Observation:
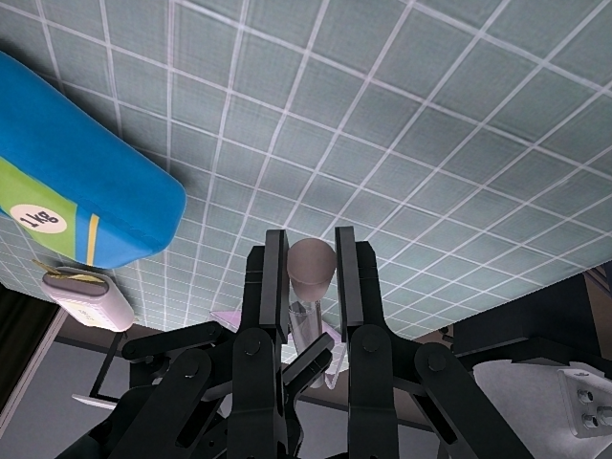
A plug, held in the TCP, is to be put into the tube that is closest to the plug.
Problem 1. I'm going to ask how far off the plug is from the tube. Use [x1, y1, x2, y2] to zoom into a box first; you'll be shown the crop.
[250, 220, 360, 330]
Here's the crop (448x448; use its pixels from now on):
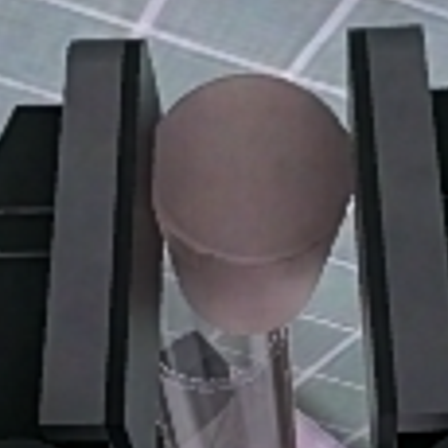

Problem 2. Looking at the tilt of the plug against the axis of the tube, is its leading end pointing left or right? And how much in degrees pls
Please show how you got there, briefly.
Leading end at [247, 267]
20 mm back along its center line: [249, 195]
If it were straight, that would be at [238, 184]
The difference has a component of 9.9 px right
At about 10.28 px/mm, that's 9.9 / 10.28 = 1.0 mm
Its back end leans asin(1.0 / 20) = 3° that way, so its leading end points left
Answer: 3° left

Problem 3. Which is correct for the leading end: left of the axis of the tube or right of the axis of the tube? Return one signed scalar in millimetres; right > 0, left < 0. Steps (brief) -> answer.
Leading end at [247, 267], tube at [208, 311]
Gap along the axis ≈ 20.3 mm
Pushed straight in, it lands at [255, 337]
Its miss has a component of 42.3 px right
Scale that way ≈ 8.36 px/mm
Offset = 42.3 / 8.36 = 5.1 mm
Answer: 5.1

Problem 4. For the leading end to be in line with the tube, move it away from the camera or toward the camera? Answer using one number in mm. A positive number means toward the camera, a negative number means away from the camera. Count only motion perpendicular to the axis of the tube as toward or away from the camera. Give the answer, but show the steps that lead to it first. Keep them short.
Leading end at [247, 267], tube at [208, 311]
Gap along the axis ≈ 20.3 mm
Pushed straight in, it lands at [255, 337]
Its miss has a component of 32.4 px toward the camera
Scale that way ≈ 7.87 px/mm
Offset = 32.4 / 7.87 = 4.1 mm
Answer: -4.1

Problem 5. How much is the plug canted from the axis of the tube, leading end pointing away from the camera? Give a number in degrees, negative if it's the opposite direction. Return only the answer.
4

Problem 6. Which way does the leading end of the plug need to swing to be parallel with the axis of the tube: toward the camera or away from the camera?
Toward

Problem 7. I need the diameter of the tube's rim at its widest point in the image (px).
140

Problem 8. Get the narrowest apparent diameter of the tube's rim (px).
130

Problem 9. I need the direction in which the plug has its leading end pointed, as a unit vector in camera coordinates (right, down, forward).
[0.00, 0.48, 0.88]

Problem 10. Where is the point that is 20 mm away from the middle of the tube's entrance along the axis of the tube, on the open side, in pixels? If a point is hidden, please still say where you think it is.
[196, 241]
